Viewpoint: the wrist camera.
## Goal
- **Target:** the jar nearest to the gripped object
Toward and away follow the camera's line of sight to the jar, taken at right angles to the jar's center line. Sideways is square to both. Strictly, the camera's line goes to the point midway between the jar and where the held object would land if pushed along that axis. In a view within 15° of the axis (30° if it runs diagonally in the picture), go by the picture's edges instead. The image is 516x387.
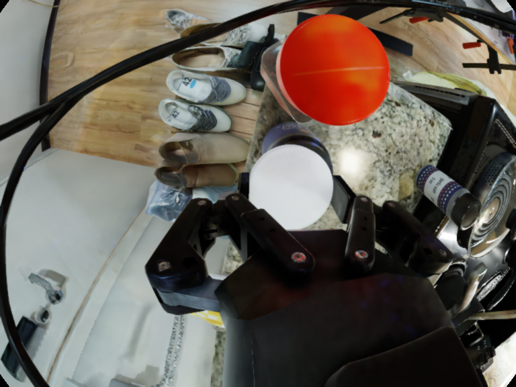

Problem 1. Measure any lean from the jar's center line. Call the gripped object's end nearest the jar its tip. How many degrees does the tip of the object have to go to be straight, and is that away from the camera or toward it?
12°, toward the camera

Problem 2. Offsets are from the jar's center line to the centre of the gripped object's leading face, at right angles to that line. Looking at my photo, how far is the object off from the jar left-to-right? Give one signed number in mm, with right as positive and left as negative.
-11.4 mm

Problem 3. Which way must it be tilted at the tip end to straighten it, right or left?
right

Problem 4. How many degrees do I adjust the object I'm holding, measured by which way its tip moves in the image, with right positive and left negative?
6°

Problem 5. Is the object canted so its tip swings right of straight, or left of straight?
Left
